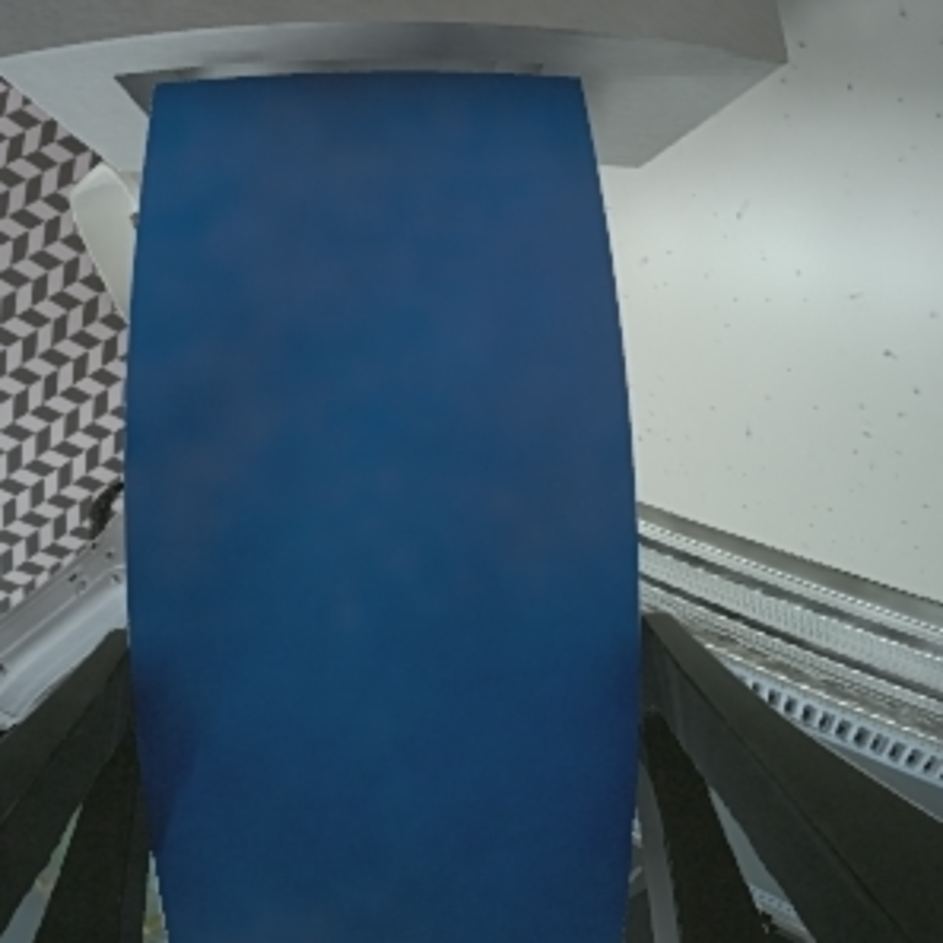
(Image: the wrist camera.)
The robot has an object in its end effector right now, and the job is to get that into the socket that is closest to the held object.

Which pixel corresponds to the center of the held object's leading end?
(367, 138)
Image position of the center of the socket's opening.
(331, 110)
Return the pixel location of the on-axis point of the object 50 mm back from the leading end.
(375, 389)
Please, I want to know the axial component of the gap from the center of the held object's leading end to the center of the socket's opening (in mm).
6.6 mm
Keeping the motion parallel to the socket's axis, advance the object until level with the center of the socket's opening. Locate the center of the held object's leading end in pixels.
(367, 108)
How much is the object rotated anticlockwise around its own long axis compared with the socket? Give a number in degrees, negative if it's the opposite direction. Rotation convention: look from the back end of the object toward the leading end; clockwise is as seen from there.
-0.4
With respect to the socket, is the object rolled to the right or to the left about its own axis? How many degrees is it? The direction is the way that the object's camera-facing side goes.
Right, 0.4 deg
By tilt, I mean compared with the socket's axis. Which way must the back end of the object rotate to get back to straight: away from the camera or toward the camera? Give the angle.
Away from the camera, 11.4°
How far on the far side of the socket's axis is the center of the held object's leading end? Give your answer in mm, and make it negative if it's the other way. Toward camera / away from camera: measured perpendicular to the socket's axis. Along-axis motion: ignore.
-1.0
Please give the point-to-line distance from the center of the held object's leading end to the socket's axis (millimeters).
7.3 mm
